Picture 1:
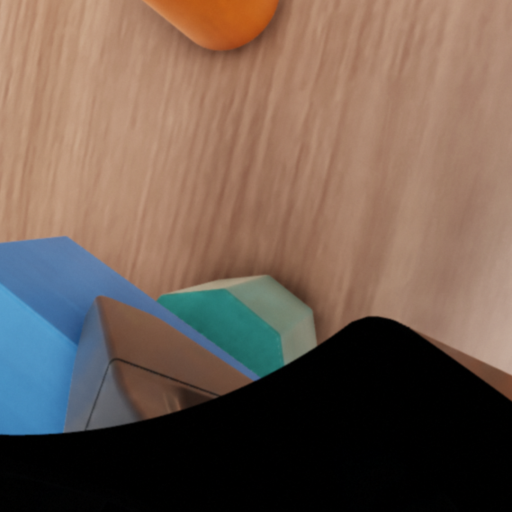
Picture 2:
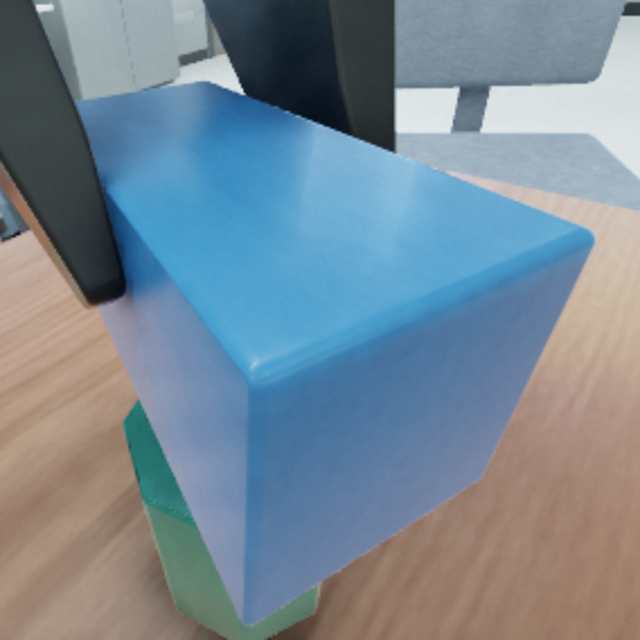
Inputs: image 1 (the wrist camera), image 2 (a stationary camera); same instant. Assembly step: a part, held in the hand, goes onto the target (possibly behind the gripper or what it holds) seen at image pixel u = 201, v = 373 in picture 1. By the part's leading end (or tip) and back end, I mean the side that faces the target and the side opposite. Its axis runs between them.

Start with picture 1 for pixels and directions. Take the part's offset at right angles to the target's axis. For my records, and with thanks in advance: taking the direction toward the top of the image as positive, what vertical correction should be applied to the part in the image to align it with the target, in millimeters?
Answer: -2.1 mm
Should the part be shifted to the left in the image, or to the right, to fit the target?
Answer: It should be shifted to the right.
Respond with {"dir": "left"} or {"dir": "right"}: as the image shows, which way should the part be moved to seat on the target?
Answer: {"dir": "right"}
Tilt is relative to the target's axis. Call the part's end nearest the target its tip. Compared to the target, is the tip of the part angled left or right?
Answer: Right.
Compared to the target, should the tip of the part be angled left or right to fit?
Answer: Left.
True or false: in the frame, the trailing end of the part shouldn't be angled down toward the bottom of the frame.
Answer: True
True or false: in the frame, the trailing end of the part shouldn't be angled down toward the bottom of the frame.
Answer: True
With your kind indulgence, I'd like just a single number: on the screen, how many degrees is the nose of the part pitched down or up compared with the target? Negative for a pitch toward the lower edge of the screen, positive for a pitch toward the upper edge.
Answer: +2.7°
